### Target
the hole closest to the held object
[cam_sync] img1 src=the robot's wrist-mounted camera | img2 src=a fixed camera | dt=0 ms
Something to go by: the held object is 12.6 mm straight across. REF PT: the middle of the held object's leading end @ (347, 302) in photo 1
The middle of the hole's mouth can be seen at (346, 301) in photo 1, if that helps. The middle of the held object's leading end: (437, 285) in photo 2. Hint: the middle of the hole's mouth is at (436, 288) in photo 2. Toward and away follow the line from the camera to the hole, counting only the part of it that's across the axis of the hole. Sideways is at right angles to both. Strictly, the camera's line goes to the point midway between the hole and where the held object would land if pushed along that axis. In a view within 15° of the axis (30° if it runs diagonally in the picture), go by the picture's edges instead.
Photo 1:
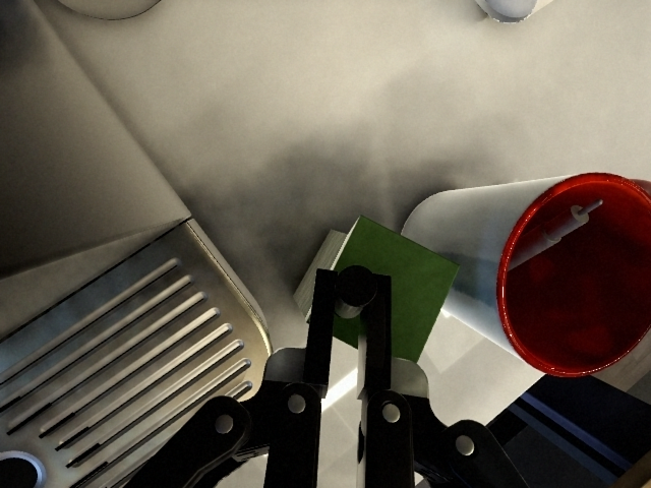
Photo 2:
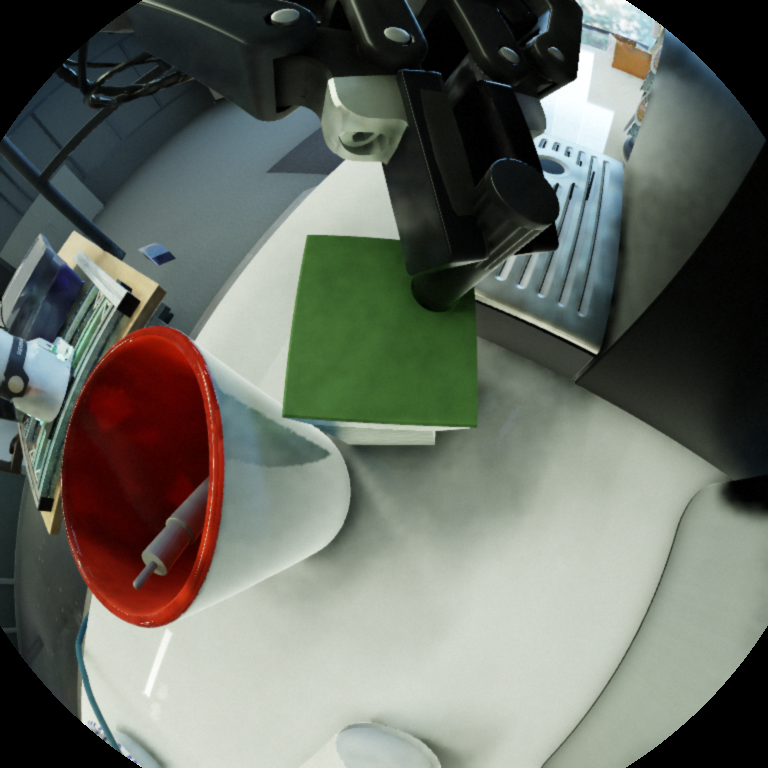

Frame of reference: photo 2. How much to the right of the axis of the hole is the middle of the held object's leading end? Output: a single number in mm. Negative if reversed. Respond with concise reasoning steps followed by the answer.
Leading end at (437, 285), hole at (436, 288)
Gap along the axis ≈ 1.6 mm
Pushed straight in, it lands at (435, 287)
Its miss has a component of 1.1 px left
Scale that way ≈ 3.79 px/mm
Offset = 1.1 / 3.79 = 0.3 mm
Final answer: -0.3
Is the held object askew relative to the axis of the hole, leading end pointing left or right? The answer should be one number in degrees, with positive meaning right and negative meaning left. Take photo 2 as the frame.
-7
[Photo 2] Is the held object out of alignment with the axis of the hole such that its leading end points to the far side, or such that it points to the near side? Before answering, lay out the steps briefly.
If it were straight, the held object would be seen about 31° from end-on
It's seen about 30° from end-on
Its back end leans 31 - 30 = 1° to the near side, so its leading end points to the far side
Final answer: far side
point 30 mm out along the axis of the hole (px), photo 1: (357, 301)
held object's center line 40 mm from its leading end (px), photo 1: (356, 286)
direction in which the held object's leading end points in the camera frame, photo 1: [-0.01, 0.27, 0.96]
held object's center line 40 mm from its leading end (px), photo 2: (520, 195)
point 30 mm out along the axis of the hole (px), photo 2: (473, 218)
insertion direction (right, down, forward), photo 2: [-0.08, 0.16, 0.98]
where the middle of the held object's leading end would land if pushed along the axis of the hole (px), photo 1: (347, 302)
